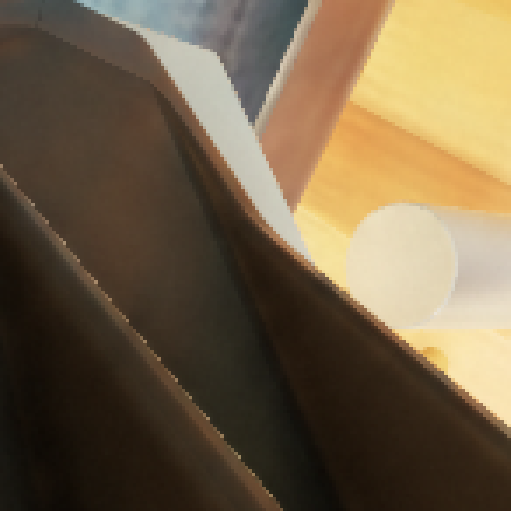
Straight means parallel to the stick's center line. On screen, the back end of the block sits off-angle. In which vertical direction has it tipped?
Up
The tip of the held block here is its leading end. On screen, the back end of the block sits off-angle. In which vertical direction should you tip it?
Down
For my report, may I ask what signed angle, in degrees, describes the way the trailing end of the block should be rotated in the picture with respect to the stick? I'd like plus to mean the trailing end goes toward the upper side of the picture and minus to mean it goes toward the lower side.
-3°
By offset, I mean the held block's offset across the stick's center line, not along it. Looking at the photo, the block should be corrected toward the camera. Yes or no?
Yes
